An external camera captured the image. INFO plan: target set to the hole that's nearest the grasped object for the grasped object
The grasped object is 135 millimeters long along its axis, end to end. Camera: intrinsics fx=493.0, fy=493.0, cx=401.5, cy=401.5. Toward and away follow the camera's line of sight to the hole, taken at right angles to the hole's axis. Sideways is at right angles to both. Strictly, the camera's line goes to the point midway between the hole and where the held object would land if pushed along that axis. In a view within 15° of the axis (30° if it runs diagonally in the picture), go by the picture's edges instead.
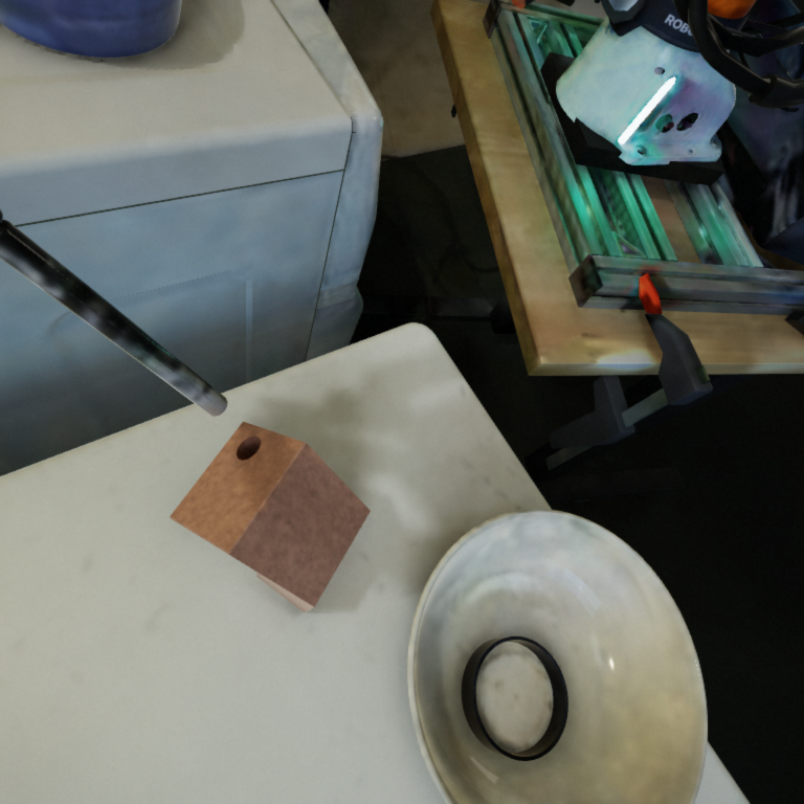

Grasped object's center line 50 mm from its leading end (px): [106, 320]

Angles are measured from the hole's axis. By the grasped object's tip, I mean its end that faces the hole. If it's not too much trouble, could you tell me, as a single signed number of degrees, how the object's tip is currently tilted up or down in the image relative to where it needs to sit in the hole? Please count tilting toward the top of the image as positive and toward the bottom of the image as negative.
+4°

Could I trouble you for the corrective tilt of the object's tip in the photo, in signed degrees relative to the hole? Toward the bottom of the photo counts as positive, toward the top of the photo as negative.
+4°
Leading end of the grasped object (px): [220, 408]
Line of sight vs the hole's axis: 52°
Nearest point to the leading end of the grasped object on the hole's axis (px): [219, 421]
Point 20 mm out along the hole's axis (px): [215, 417]

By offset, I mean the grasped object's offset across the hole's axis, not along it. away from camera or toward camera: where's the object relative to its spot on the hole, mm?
away from camera, 5.7 mm

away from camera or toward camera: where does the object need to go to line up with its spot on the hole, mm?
toward camera, 5.7 mm
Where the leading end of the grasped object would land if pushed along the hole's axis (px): [248, 434]
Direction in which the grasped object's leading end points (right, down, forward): [0.39, 0.53, 0.75]

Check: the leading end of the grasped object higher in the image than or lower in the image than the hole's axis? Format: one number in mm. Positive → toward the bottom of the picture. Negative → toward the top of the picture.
-3.7

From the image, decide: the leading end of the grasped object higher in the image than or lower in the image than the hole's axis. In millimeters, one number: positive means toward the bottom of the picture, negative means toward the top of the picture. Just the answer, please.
-3.7
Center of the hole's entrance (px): [248, 447]

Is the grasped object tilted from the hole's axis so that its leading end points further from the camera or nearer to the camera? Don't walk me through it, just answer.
Further
